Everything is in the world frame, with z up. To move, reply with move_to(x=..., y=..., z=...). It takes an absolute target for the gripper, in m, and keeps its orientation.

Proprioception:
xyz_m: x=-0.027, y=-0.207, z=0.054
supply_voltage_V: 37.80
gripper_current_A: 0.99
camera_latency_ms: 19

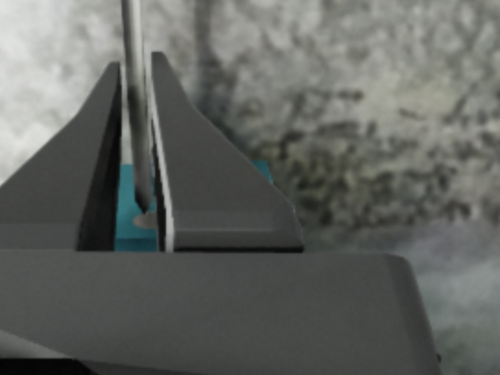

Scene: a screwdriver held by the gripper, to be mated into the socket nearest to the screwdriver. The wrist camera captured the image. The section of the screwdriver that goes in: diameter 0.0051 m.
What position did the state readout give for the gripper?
x=-0.027, y=-0.207, z=0.054
